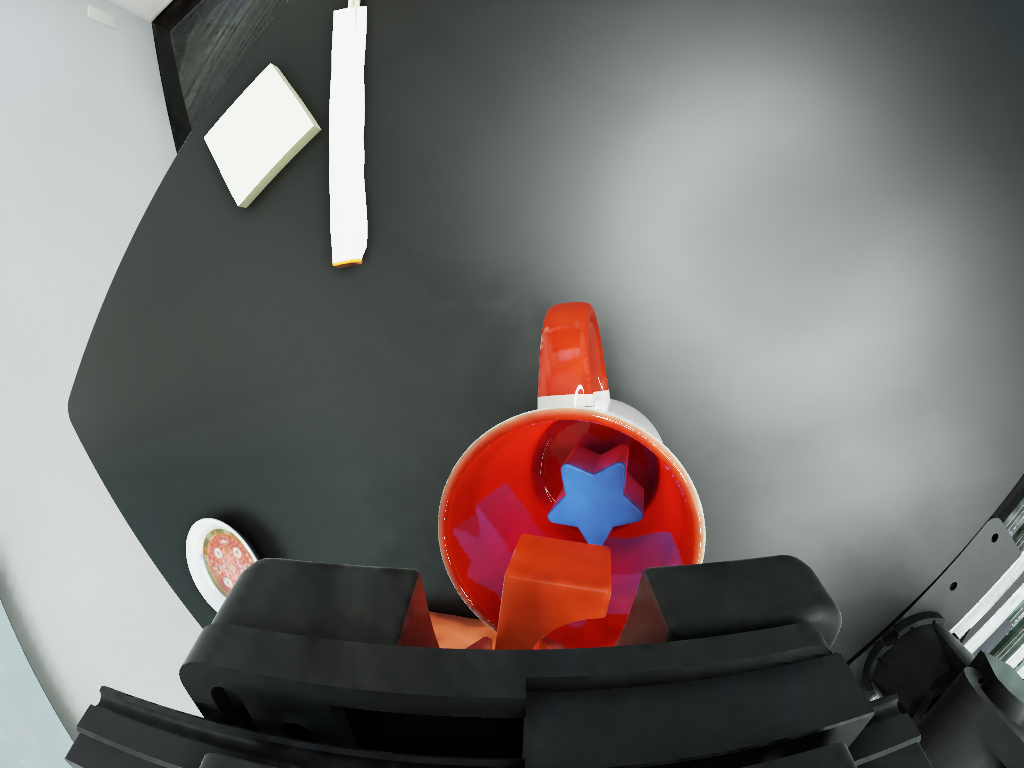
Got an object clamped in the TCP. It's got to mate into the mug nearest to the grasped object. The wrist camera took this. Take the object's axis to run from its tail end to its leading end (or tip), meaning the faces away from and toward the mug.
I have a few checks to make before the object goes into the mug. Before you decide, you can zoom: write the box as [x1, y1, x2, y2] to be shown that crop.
[310, 258, 820, 768]
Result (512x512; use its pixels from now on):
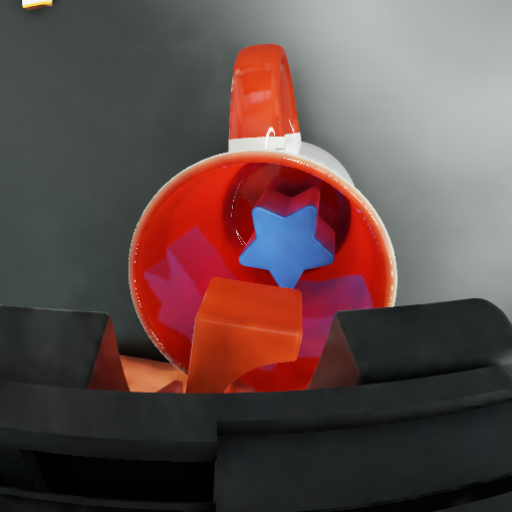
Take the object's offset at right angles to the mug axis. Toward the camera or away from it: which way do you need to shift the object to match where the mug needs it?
Toward
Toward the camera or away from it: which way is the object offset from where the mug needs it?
Away
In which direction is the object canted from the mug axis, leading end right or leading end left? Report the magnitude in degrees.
5° left
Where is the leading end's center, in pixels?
(243, 359)
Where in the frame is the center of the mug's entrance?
(257, 288)
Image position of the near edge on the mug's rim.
(299, 167)
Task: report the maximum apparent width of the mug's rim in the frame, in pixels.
252
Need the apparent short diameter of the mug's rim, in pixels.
230
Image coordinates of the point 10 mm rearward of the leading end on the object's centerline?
(240, 375)
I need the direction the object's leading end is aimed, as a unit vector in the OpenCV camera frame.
[0.17, -0.11, 0.98]
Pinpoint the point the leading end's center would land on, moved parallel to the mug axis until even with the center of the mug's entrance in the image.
(244, 357)
